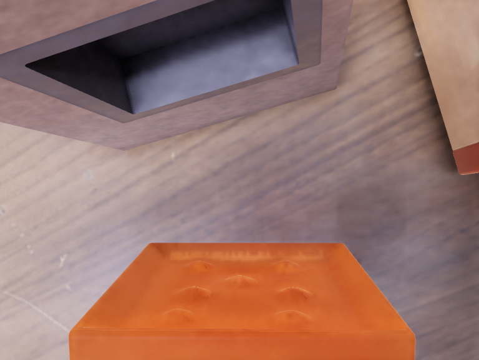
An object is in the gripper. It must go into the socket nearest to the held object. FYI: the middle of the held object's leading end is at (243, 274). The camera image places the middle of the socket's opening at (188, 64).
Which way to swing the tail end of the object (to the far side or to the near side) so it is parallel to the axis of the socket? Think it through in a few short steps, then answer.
If it were straight, the object would be seen about 98° from end-on
It's seen about 109° from end-on
Its tail end leans 109 - 98 = 11° to the far side, so its leading end points to the near side
Answer: near side
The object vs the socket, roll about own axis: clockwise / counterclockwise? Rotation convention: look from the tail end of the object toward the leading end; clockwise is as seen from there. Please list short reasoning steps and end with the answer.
Across its leading end, its midline runs from (118, 273) to (371, 274)
Matched to the socket, that would run from (123, 268) to (374, 280)
So it's rolled about 7° clockwise
Answer: clockwise
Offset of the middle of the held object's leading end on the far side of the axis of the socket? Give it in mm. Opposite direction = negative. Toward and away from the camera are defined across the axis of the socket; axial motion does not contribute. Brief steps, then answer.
Leading end at (243, 274), socket at (188, 64)
Gap along the axis ≈ 51.7 mm
Pushed straight in, it lands at (186, 43)
Its miss has a component of 21.5 px to the near side
Scale that way ≈ 1.64 px/mm
Offset = 21.5 / 1.64 = 13.1 mm
Answer: -13.1
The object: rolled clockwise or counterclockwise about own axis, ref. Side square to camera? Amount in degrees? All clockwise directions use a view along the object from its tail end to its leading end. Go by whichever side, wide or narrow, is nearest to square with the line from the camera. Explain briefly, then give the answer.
Across its leading end, its midline runs from (118, 273) to (371, 274)
Square to the camera, that would run from (117, 274) to (370, 273)
So it's rolled about 1° counterclockwise
Answer: 1° counterclockwise
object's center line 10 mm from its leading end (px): (243, 319)
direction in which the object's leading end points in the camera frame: [-0.01, -0.99, -0.12]
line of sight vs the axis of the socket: 70°
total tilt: 18°
